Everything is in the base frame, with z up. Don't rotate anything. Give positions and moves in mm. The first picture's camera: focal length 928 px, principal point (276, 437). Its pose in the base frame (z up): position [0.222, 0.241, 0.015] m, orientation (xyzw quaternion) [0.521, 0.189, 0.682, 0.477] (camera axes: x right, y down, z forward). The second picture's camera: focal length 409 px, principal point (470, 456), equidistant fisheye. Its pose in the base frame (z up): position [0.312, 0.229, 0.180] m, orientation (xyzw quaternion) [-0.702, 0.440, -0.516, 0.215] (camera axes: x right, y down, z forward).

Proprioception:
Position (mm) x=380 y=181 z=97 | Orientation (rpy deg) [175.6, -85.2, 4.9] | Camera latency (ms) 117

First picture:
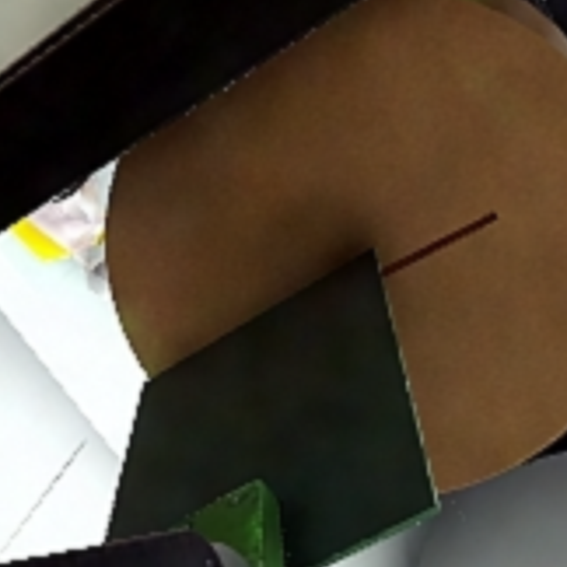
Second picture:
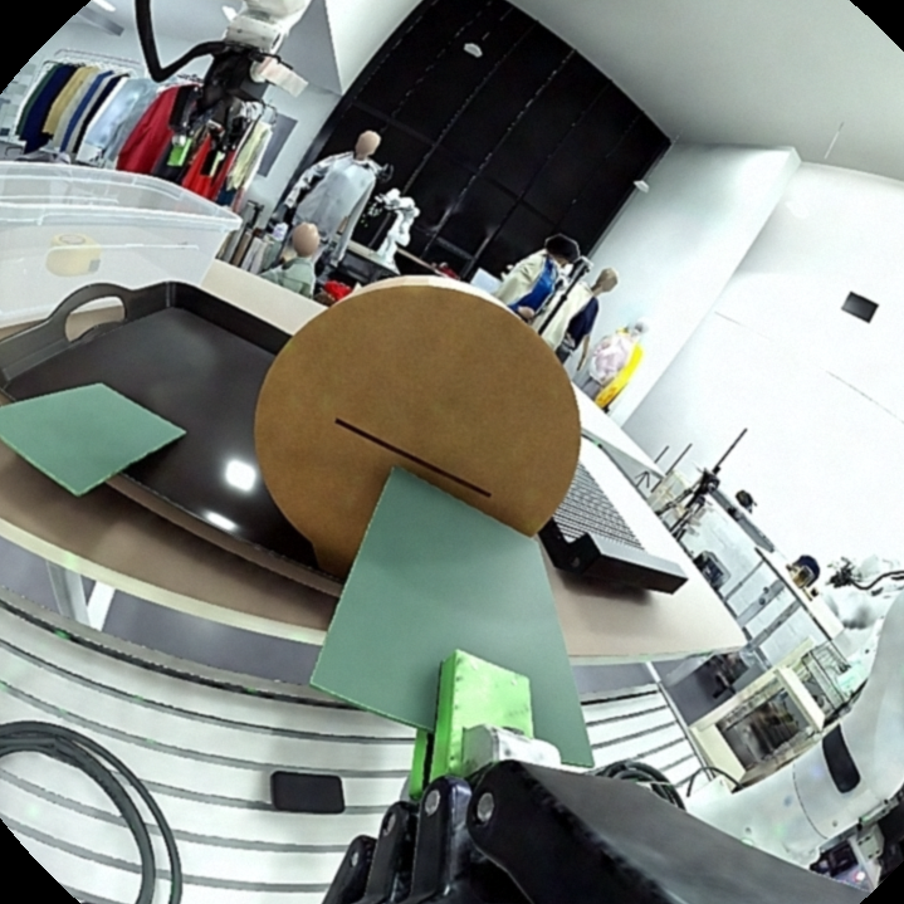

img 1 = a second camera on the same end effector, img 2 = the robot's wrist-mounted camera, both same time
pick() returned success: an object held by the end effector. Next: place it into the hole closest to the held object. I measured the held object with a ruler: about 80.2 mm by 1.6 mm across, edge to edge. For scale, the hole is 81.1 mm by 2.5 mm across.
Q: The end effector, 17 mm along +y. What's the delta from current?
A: x=0 y=17 z=0

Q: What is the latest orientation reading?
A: [175.6, -85.2, 4.9]

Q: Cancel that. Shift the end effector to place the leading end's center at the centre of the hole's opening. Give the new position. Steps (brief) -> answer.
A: Now at x=380 y=181 z=97
Move by x=-1 y=33 z=7
x: 380 - 1 = 379
y: 181 + 33 = 214
z: 97 + 7 = 104
So: x=379 y=214 z=104
